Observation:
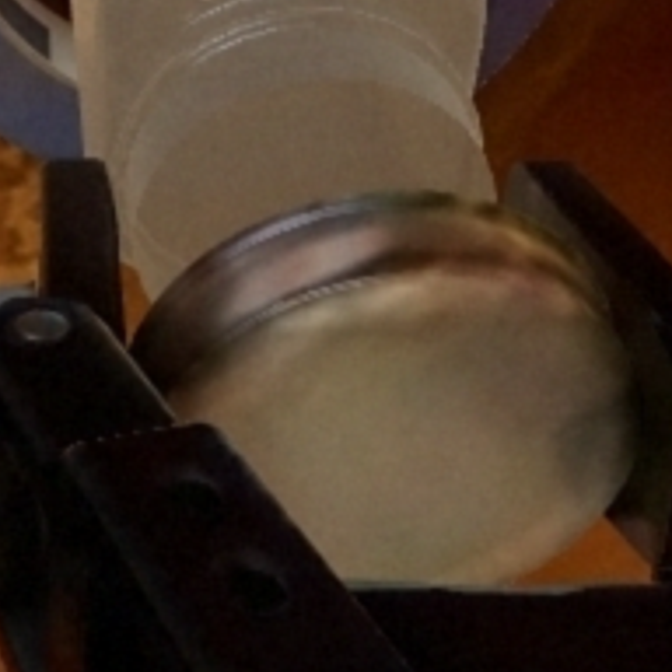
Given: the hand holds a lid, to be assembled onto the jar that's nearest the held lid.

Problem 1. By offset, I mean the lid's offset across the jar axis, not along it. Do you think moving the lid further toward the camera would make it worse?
No

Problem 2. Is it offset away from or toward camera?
Away

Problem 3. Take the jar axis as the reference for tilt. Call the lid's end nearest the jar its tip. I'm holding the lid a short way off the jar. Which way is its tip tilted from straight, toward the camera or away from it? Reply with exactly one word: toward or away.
toward

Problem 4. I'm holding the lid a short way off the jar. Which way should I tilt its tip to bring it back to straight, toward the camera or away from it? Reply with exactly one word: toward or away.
away

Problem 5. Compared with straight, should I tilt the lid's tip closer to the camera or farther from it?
Farther from the camera.
